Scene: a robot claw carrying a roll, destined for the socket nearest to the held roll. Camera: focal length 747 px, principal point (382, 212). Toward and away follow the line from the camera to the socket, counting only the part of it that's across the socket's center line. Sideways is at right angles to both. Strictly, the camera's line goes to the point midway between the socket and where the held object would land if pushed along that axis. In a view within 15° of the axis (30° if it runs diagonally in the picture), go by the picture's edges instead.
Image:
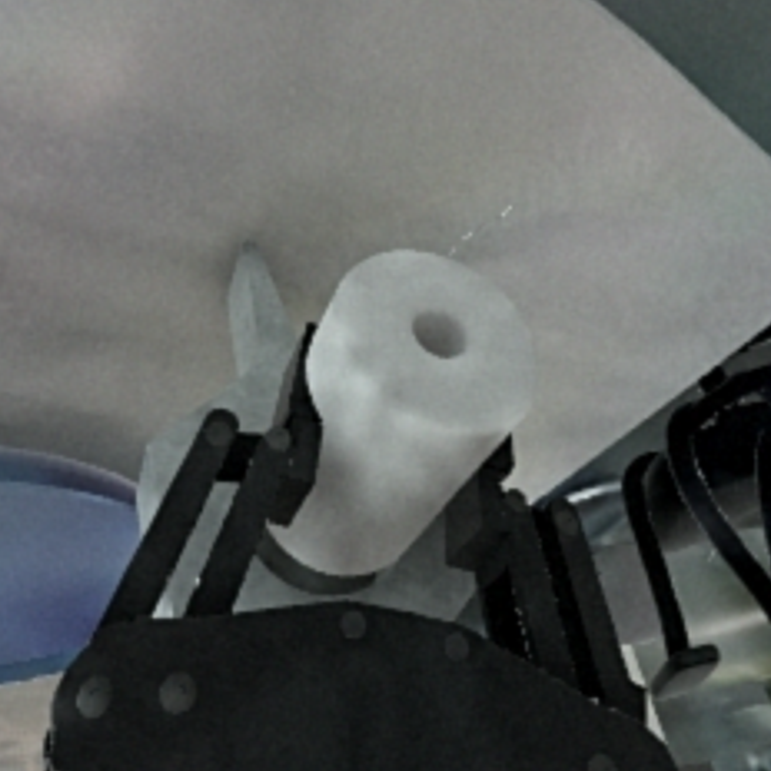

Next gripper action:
It's lined up and straight, so slide it straight in.
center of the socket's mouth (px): (326, 502)
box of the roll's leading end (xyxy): [253, 409, 419, 578]
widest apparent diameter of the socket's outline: 180 px
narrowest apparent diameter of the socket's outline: 164 px
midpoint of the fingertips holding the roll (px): (392, 387)
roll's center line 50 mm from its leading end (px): (417, 367)
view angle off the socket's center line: 29°
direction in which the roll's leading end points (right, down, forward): [-0.34, 0.69, 0.64]
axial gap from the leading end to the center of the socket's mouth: 8.9 mm
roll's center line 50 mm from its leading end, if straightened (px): (411, 367)
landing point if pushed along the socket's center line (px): (328, 504)
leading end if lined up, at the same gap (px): (337, 485)
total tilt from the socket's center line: 2°
